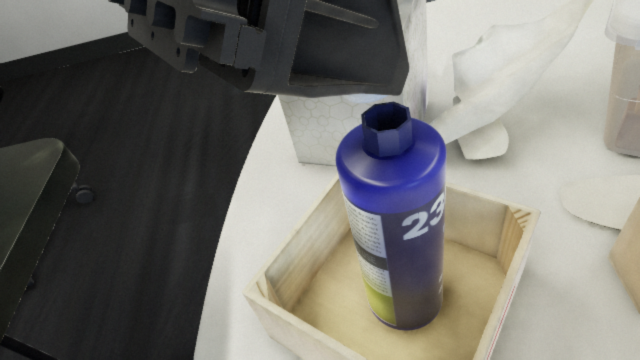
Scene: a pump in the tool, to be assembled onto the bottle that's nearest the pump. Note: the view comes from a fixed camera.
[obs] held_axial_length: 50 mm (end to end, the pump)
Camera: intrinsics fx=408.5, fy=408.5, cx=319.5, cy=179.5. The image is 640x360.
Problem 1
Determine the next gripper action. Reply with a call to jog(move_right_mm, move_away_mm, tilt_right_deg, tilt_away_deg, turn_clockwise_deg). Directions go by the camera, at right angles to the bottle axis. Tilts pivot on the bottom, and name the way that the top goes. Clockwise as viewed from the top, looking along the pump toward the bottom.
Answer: jog(4.3, -13.7, 9, 4, 0)
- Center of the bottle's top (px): (385, 116)
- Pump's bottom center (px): (371, 81)
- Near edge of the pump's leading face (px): (373, 101)
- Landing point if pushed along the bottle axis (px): (373, 99)
